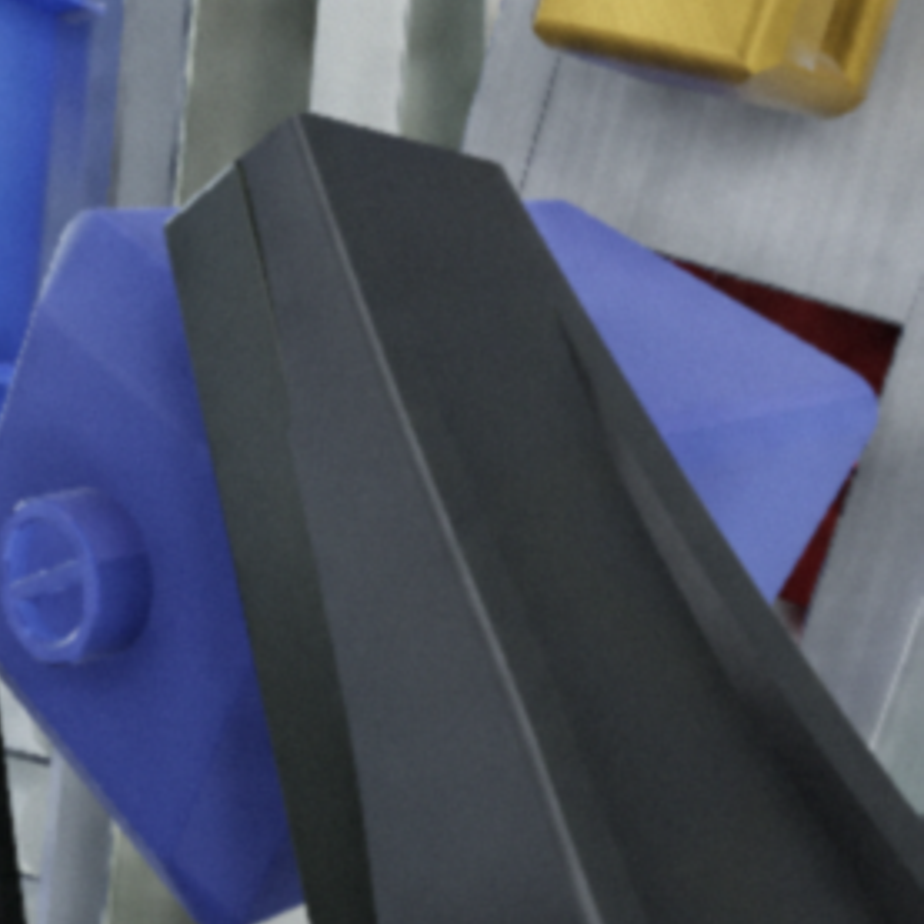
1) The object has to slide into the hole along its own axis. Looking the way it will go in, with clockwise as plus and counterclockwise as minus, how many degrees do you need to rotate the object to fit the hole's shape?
-13°
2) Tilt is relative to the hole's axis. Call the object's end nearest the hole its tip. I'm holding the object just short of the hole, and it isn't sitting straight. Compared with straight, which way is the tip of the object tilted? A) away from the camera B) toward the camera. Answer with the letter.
B
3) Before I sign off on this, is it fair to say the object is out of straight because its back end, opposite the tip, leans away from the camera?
Yes
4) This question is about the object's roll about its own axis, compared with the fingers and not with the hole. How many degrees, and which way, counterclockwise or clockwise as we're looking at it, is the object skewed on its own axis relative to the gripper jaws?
32 degrees counterclockwise
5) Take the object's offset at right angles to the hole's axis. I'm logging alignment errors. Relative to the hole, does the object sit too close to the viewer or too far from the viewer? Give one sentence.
It sits too close to the viewer.
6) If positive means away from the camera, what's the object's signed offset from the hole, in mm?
-2.8 mm
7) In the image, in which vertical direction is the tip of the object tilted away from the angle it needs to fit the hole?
Up
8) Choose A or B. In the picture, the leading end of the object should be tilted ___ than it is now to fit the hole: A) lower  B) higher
A
